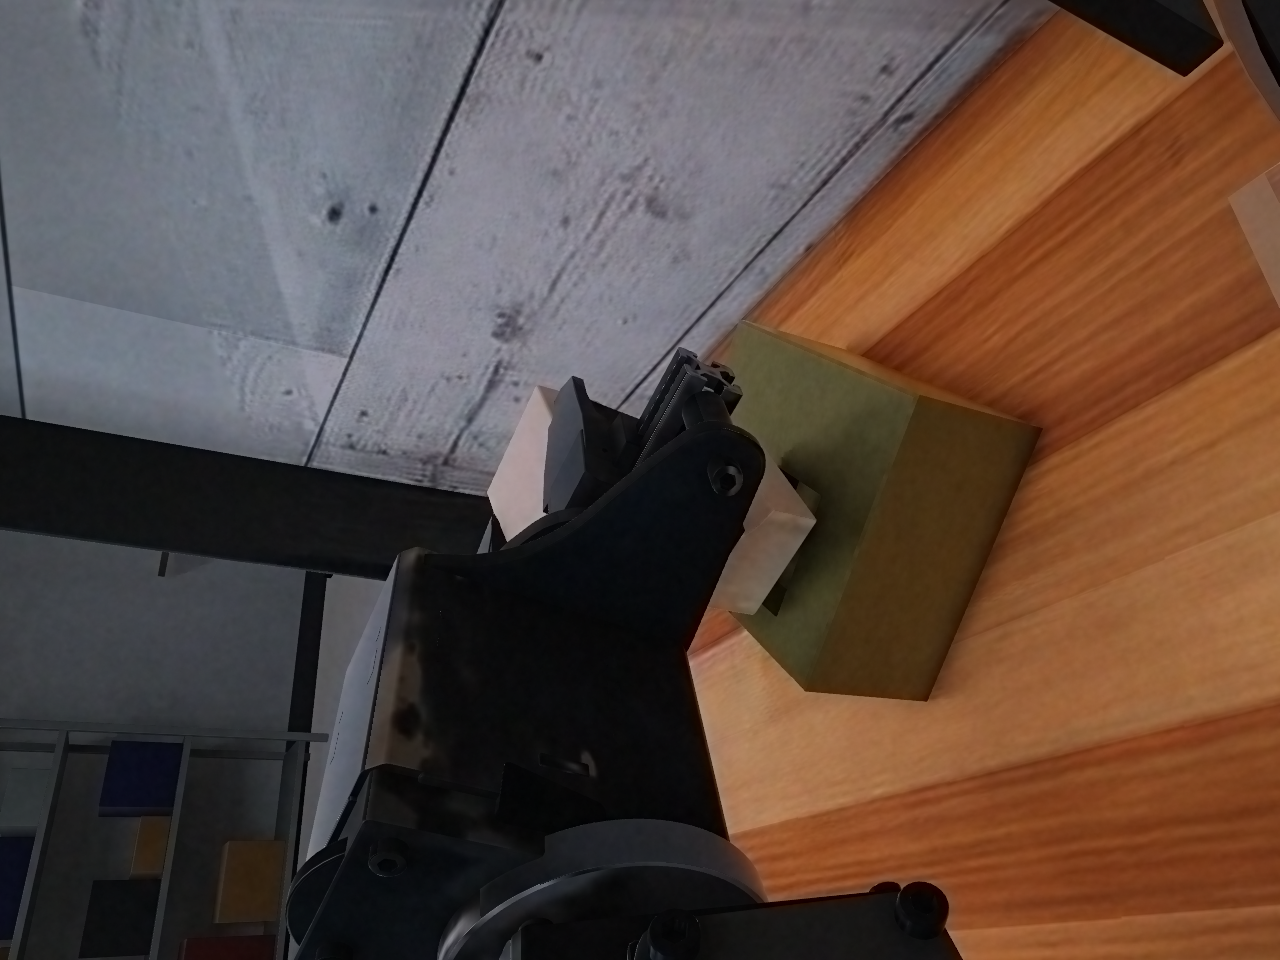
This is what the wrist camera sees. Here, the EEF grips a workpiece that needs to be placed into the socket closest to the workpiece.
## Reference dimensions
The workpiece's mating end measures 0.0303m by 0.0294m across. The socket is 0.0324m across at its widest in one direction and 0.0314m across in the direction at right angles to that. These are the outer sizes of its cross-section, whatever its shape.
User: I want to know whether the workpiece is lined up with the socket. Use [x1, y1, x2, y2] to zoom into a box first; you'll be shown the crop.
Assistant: [530, 350, 1010, 830]
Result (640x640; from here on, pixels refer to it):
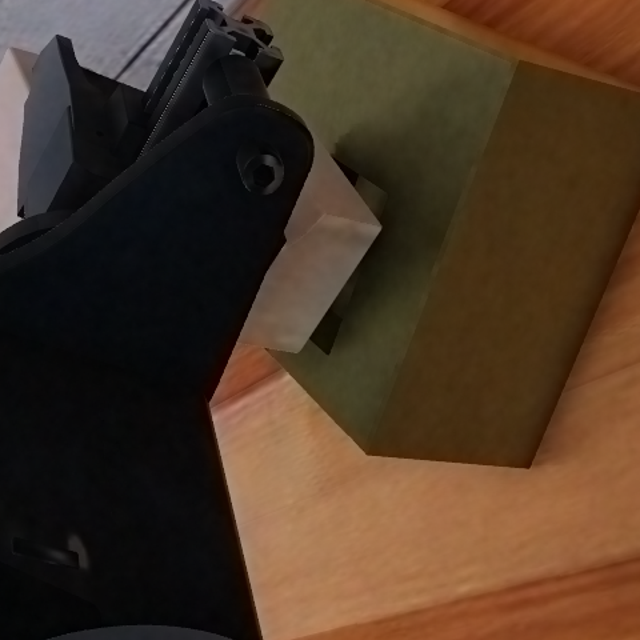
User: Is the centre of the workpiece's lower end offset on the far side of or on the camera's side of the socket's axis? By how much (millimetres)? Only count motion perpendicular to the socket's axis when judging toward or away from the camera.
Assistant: camera's side, 6.0 mm
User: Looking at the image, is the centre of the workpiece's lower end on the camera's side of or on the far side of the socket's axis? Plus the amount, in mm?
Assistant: camera's side, 6.0 mm
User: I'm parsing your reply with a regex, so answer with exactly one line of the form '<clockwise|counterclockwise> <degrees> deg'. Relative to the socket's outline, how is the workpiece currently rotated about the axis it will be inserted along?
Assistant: clockwise 16 deg
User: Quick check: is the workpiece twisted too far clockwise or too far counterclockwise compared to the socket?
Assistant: clockwise
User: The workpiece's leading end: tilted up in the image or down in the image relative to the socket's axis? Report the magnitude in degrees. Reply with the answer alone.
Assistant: down, 1 degree
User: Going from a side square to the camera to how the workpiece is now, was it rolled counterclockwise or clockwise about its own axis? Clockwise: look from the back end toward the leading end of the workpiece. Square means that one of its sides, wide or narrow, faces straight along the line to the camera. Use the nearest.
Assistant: clockwise
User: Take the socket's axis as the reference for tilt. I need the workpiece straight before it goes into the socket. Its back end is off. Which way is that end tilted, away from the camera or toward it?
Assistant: Toward the camera.
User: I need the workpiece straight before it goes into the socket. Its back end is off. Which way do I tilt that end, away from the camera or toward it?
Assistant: Away from the camera.
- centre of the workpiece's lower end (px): (305, 240)
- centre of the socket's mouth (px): (315, 243)
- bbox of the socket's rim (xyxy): [251, 137, 388, 359]
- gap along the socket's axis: 6.1 mm
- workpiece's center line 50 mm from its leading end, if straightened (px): (53, 197)
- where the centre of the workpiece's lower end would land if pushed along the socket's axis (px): (333, 245)
